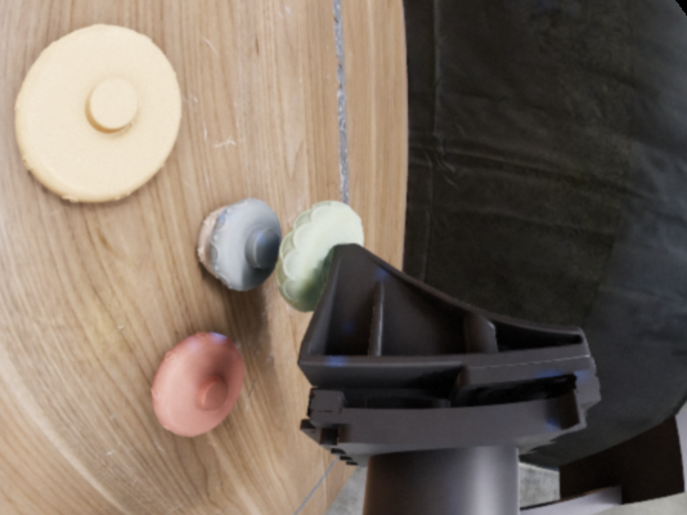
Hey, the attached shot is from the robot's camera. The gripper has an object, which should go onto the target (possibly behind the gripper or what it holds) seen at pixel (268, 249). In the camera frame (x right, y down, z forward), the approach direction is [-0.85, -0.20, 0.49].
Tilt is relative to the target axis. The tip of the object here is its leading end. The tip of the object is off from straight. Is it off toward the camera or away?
away
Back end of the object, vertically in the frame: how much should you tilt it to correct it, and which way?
10°, up
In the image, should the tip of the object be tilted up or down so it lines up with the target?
down
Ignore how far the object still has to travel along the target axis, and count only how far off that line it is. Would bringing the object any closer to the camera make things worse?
No
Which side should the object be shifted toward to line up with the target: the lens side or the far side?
the lens side
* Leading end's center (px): (312, 253)
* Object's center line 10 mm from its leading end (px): (325, 259)
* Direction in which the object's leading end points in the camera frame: [-0.76, -0.37, 0.54]
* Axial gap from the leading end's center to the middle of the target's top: 29.6 mm
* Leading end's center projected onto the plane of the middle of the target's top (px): (274, 245)
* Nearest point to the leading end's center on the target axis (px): (307, 257)
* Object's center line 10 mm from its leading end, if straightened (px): (327, 256)
